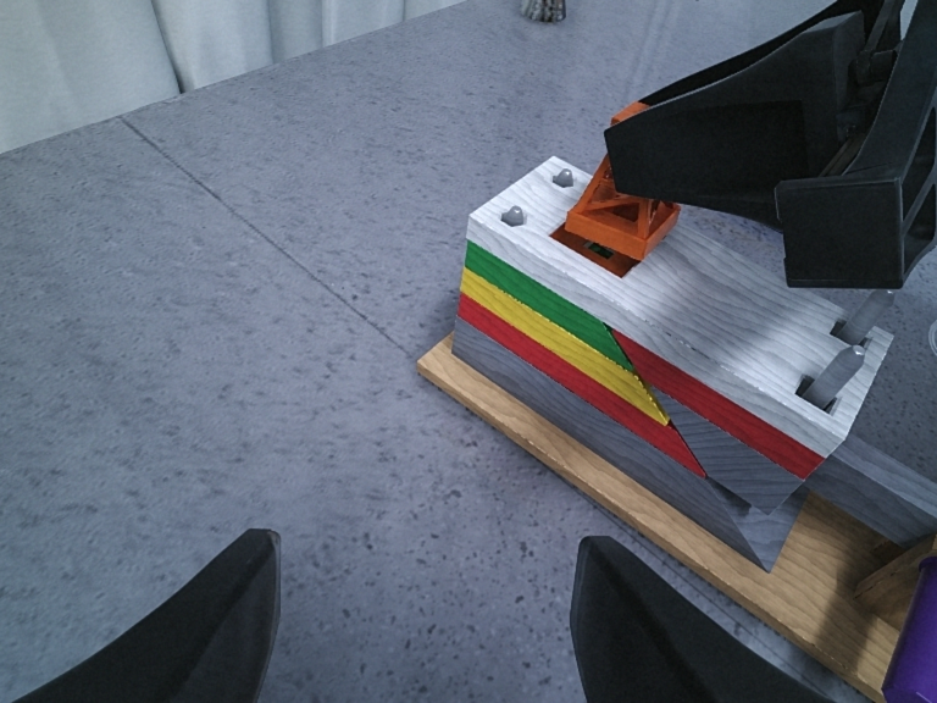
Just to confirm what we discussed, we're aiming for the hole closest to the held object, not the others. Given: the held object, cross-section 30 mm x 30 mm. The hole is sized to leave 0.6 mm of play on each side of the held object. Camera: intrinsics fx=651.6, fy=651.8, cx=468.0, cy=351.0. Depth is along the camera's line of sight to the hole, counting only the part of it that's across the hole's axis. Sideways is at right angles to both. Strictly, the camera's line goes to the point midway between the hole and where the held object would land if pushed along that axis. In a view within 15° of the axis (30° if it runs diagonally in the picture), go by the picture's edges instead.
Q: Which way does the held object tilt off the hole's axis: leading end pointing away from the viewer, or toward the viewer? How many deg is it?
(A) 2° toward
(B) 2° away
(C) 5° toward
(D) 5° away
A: C
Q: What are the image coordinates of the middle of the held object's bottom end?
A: [620, 228]
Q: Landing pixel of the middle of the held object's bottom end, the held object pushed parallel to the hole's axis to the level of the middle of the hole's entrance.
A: [616, 238]
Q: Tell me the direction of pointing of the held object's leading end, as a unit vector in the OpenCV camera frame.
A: [-0.05, 0.73, 0.68]
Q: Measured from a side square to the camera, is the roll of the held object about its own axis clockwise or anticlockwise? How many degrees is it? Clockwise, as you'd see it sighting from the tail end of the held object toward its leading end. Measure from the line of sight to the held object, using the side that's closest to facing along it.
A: 19° clockwise
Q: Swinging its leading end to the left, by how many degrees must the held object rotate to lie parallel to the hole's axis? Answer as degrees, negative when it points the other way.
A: 6
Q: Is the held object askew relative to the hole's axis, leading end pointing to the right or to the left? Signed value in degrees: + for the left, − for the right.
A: -6
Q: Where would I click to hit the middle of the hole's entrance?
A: [606, 234]
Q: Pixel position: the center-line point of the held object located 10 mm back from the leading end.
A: [626, 203]
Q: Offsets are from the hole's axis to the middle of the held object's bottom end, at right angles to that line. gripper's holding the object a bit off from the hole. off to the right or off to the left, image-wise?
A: to the right
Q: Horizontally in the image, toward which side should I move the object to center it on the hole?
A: The left.
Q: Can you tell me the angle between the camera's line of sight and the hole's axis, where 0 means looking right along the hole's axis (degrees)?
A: 53
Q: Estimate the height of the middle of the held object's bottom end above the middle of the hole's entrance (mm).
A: 4.6
